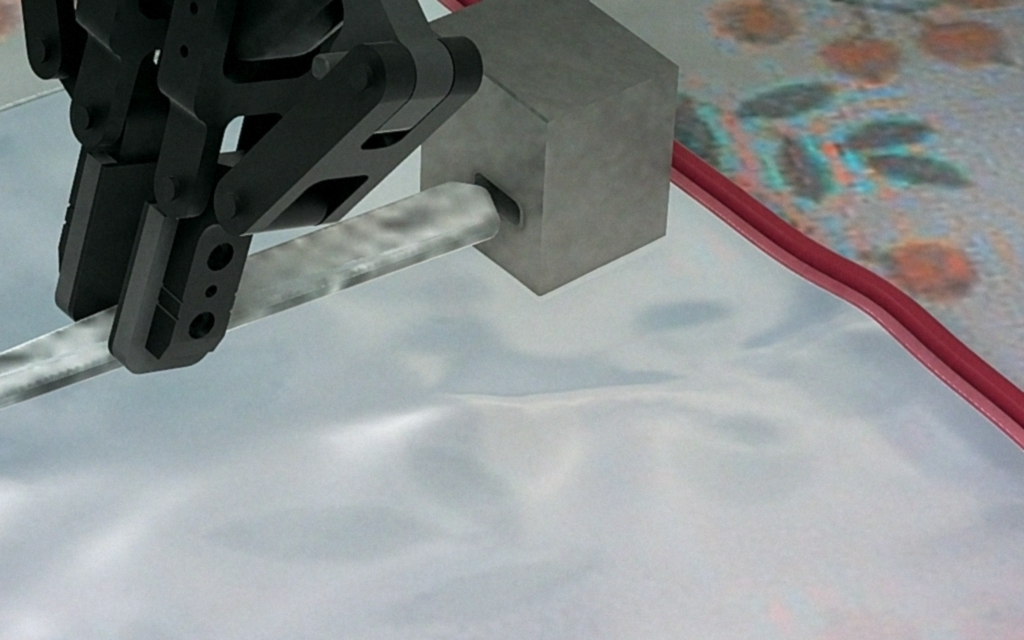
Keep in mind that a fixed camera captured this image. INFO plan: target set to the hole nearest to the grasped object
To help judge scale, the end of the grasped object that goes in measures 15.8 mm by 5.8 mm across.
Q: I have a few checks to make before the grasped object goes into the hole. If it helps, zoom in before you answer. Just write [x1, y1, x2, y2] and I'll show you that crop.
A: [260, 90, 550, 380]
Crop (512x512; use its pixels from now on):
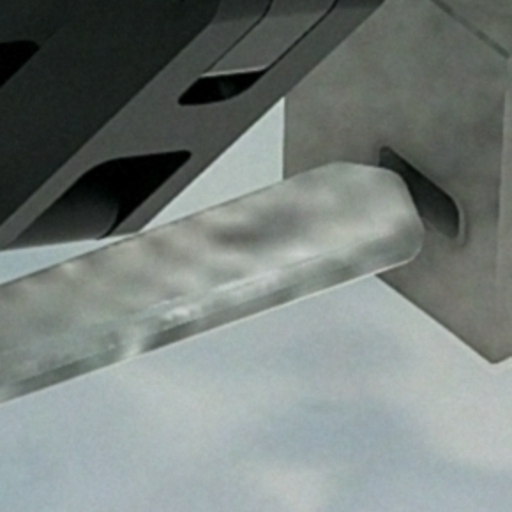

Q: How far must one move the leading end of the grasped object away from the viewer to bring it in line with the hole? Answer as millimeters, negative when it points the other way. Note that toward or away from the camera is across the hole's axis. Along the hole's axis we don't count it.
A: -0.3

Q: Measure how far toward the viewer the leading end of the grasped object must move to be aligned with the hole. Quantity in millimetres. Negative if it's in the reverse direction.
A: 0.3

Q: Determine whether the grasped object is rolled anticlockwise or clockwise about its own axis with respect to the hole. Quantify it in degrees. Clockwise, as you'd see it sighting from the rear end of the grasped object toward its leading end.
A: clockwise, 15°

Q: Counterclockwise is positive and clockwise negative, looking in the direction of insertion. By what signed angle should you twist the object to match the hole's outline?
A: +15°

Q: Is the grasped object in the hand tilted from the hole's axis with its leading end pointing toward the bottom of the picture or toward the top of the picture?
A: down

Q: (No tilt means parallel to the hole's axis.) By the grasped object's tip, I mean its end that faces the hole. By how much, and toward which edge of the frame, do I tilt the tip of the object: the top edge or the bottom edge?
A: 3° toward the top edge

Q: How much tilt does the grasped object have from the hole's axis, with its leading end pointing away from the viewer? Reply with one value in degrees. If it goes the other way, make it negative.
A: 3

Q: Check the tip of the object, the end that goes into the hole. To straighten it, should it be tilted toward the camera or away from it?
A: Toward the camera
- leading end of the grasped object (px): (406, 195)
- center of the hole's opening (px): (418, 192)
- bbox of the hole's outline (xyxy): [378, 147, 459, 238]
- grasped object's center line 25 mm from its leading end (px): (247, 254)
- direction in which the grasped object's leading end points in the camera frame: [0.78, -0.31, 0.54]
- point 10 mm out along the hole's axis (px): (355, 220)
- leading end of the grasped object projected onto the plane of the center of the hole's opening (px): (416, 191)
